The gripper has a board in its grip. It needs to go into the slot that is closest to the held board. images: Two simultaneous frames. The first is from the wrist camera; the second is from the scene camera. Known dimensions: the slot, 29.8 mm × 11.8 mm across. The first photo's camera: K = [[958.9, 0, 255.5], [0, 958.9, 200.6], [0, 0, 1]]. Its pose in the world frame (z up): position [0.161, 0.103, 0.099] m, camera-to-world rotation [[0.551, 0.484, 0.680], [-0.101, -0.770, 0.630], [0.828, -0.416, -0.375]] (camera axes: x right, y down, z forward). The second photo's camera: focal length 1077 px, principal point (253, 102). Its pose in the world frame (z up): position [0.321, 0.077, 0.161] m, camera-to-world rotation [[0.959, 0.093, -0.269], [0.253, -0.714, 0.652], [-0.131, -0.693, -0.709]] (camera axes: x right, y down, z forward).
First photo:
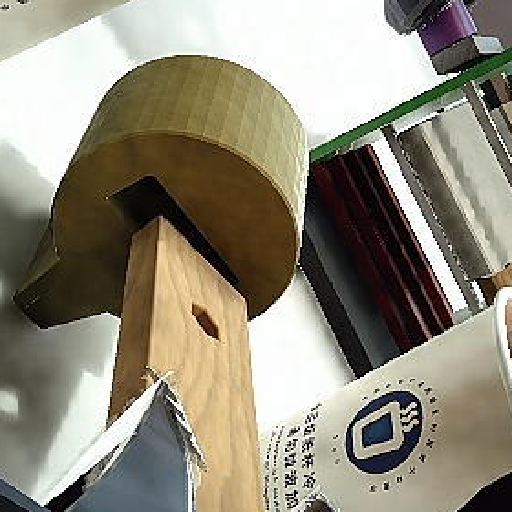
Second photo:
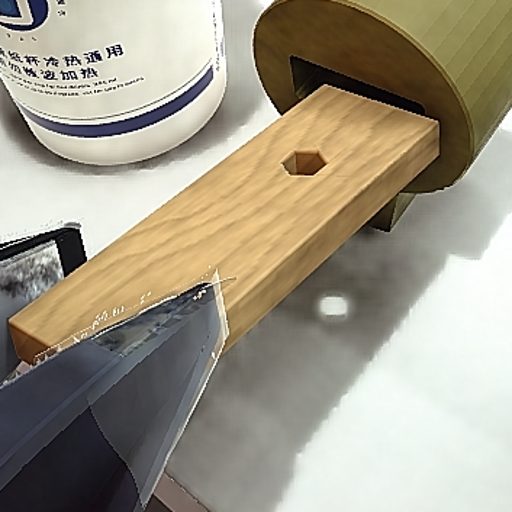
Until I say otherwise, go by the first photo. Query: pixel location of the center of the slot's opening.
(173, 241)

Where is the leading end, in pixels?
(189, 269)

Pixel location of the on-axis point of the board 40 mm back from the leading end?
(188, 387)

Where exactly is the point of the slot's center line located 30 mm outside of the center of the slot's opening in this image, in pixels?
(144, 345)

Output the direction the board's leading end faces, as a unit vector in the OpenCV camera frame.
[-0.06, -0.41, 0.91]

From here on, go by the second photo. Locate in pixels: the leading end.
(380, 118)

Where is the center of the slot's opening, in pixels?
(356, 100)

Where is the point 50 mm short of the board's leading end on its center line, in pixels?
(207, 261)

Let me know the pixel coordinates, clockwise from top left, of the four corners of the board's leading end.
(324, 81), (440, 119), (440, 156), (326, 116)

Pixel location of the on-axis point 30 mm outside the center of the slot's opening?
(268, 207)

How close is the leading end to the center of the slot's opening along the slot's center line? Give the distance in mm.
1.5 mm

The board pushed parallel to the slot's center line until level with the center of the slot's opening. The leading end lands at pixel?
(384, 113)

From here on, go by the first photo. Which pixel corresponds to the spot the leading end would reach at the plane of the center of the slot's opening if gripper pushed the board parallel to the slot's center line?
(190, 264)

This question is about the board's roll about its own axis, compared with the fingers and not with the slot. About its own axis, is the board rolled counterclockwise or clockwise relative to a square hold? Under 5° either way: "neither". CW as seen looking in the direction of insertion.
clockwise

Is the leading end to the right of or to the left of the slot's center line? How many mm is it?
right, 4.4 mm

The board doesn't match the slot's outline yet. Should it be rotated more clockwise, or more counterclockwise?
It should be rotated more clockwise.

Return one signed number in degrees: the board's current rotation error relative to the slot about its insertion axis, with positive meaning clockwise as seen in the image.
-6.0

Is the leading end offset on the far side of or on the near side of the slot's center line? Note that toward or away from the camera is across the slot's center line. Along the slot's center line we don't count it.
far side

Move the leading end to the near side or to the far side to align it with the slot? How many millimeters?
near side, 4.4 mm

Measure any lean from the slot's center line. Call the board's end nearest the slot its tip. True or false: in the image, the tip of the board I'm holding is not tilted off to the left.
False

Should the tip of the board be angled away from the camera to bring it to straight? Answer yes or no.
no

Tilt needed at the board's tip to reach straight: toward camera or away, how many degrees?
Toward, 11.6°
